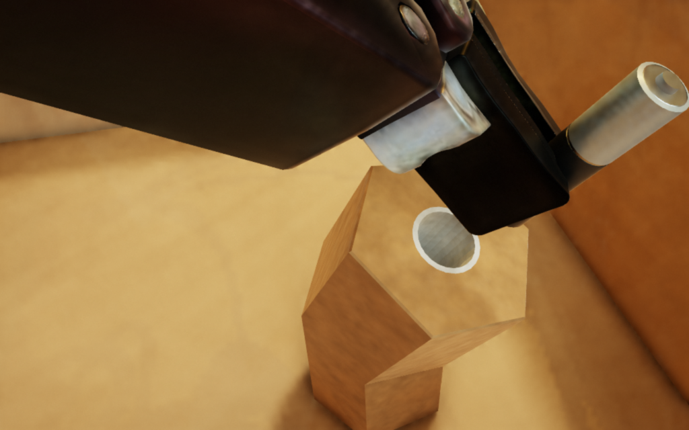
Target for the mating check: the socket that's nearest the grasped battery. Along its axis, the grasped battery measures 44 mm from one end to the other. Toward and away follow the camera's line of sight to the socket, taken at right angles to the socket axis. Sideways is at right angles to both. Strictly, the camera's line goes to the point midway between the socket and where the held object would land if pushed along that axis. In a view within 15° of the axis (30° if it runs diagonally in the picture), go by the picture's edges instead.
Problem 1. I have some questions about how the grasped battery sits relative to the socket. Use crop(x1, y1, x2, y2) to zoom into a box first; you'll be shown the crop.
crop(320, 10, 650, 340)
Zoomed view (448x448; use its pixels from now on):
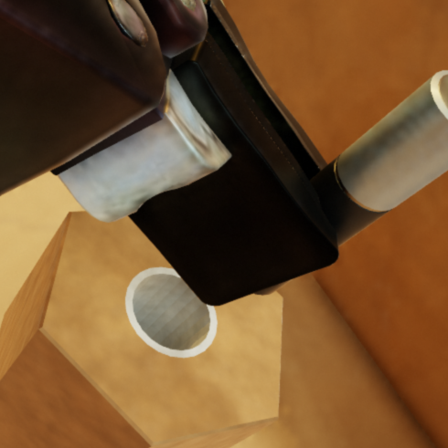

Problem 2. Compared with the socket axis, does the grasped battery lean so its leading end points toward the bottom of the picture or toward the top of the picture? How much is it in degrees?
up, 3 deg

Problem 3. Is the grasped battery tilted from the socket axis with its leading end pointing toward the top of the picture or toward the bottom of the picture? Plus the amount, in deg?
up, 3 deg

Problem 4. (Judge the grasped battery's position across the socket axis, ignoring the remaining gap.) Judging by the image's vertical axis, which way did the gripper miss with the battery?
Down

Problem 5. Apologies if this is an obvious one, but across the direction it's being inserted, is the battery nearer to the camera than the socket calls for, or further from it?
further

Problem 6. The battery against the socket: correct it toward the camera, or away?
toward the camera

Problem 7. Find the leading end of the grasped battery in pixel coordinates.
(253, 268)

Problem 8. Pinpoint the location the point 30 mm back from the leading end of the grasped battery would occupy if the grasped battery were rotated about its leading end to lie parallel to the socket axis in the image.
(379, 155)

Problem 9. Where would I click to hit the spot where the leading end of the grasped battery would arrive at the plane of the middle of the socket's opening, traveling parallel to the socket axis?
(199, 316)

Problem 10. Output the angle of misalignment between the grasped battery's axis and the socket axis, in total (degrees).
3 deg
